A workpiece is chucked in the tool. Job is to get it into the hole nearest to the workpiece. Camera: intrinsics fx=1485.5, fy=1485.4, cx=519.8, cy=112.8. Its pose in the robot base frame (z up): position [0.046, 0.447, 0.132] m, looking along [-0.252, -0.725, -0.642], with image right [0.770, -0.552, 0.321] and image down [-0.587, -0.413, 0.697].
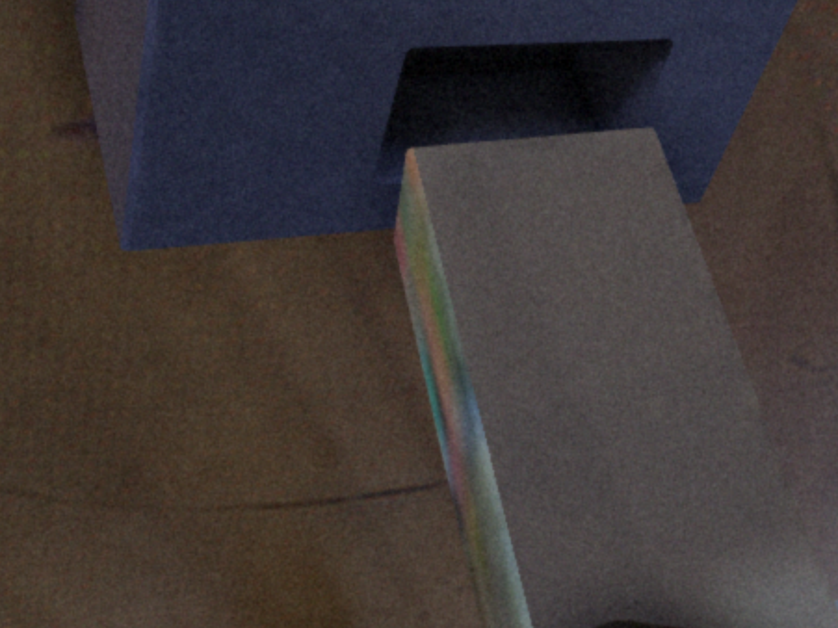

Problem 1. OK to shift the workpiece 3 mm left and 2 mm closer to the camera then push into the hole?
Not yet. That move goes the wrong way. Swing the workpiece's back end 6° right, pivoting on its leading end. Roll it 7° clockwise, as seen from its back end. Shift the workpiece 3 mm right and 2 mm closer to the camera. Then guide it straight in.

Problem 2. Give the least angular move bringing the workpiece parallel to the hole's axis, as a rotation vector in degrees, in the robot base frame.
[0, 7, 0]

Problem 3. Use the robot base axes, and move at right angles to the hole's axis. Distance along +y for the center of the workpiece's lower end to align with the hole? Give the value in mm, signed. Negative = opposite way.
+1

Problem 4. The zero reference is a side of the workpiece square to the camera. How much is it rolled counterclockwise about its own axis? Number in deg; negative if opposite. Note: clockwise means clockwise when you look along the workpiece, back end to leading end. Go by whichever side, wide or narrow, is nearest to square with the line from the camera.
-18

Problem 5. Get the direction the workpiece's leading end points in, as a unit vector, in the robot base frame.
[0.11, -0.01, -0.99]
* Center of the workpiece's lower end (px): [521, 182]
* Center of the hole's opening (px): [522, 112]
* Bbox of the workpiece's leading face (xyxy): [391, 124, 655, 239]
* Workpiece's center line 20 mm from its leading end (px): [571, 355]
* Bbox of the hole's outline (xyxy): [370, 38, 676, 185]
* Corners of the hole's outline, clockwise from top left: [407, 47], [676, 38], [621, 167], [370, 185]
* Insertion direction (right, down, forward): [-0.32, -0.70, 0.64]
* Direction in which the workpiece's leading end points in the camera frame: [-0.23, -0.76, 0.61]
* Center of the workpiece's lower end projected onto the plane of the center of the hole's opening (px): [500, 134]
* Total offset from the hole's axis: 4 mm
